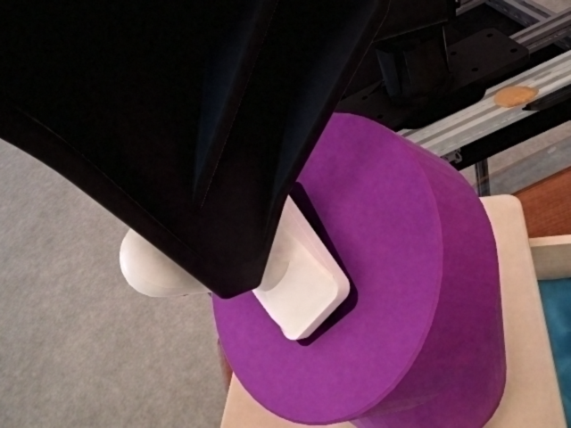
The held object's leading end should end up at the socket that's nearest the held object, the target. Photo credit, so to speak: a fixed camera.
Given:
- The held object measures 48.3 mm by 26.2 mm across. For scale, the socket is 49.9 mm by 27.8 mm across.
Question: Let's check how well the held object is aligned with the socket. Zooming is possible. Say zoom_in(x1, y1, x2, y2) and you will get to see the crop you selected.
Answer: zoom_in(90, 70, 440, 420)
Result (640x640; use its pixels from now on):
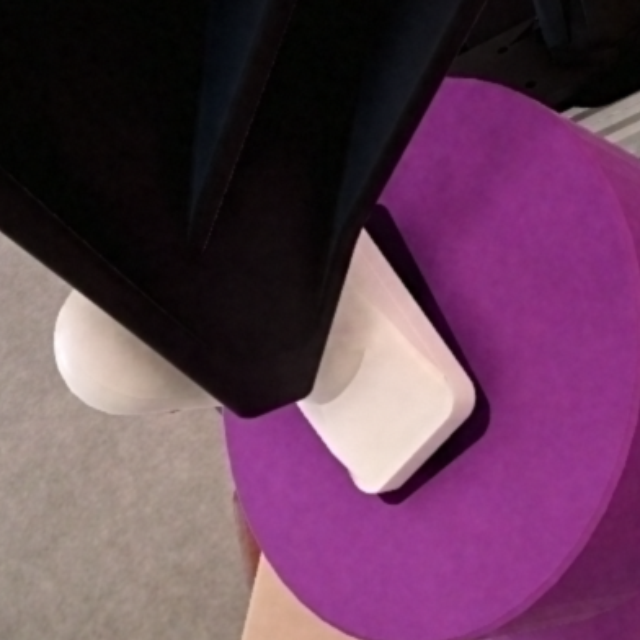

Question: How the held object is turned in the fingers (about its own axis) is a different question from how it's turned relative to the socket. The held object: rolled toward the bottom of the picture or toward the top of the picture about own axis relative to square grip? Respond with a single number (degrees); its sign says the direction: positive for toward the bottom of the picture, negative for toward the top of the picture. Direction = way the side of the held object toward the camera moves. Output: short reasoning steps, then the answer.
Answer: Across its leading end, its midline runs from [300, 238] to [437, 452]
Square in the fingers, that would run from [280, 279] to [465, 406]
So it's rolled about 22° toward the bottom of the picture
Answer: +22

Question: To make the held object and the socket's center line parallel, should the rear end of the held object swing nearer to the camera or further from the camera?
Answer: Further

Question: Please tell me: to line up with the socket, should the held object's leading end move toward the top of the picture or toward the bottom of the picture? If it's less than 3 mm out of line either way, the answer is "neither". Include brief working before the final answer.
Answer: Leading end at [362, 335], socket at [382, 345]
Gap along the axis ≈ 5.3 mm
Pushed straight in, it lands at [384, 339]
Its miss has a component of 6.5 px toward the top of the picture
Scale that way ≈ 5.7 px/mm
Offset = 6.5 / 5.7 = 1.1 mm
Answer: neither

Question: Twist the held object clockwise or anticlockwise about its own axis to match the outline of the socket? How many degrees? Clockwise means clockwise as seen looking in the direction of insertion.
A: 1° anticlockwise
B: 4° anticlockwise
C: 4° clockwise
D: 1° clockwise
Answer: C

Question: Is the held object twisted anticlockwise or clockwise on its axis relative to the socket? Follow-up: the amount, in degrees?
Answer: 4° anticlockwise

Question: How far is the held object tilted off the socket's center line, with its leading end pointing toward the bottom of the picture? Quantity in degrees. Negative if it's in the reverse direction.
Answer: -7

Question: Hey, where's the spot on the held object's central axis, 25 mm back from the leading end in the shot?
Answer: [247, 337]

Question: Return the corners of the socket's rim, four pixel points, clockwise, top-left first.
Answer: [379, 193], [499, 422], [385, 515], [294, 288]

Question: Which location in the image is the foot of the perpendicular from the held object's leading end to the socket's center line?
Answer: [361, 342]
